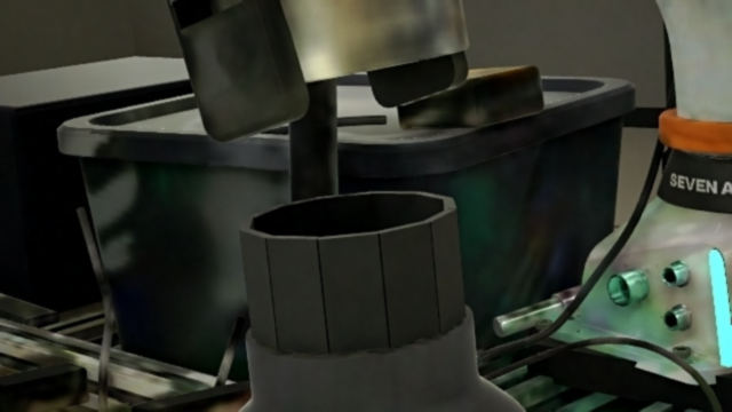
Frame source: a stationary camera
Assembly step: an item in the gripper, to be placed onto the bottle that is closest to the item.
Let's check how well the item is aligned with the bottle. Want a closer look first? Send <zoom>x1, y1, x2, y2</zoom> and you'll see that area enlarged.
<zoom>170, 0, 580, 410</zoom>
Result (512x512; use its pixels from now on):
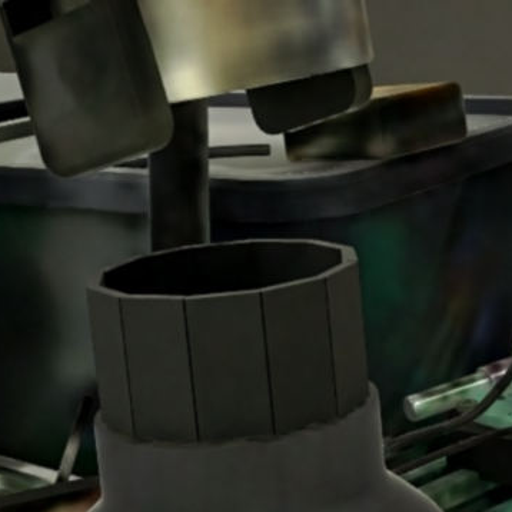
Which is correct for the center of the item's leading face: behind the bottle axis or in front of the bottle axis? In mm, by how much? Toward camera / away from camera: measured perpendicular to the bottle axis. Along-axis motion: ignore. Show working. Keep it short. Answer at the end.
Lower end at (215, 90), bottle at (221, 265)
Gap along the axis ≈ 28.1 mm
Pushed straight on, it lands at (232, 267)
Its miss has a component of 3.0 px toward the viewer
Scale that way ≈ 1.19 px/mm
Offset = 3.0 / 1.19 = 2.5 mm
Answer: 2.5 mm in front
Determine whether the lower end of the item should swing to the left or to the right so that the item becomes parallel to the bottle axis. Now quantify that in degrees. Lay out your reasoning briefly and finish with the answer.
Lower end at (215, 90)
10 mm back along its center line: (203, 26)
If it were straight, that would be at (209, 25)
The difference has a component of 6.1 px to the left
At about 6.48 px/mm, that's 6.1 / 6.48 = 0.9 mm
Its back end leans asin(0.9 / 10) = 5° that way, so its lower end points to the right
Answer: 5° left
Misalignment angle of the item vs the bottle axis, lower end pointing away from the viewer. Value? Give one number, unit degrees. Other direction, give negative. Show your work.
If it were straight, the item would be seen about 85° from end-on
It's seen about 89° from end-on
Its back end leans 89 - 85 = 4° away from the viewer, so its lower end points toward the viewer
Answer: -4
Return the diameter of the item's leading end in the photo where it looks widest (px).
323
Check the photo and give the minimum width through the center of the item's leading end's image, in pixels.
8
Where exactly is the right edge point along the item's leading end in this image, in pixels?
(374, 60)
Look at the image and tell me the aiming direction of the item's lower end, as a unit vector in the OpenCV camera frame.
[0.19, 0.98, 0.12]
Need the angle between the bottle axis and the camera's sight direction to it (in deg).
79
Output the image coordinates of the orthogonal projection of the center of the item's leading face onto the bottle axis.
(205, 90)
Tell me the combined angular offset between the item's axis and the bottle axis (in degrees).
7
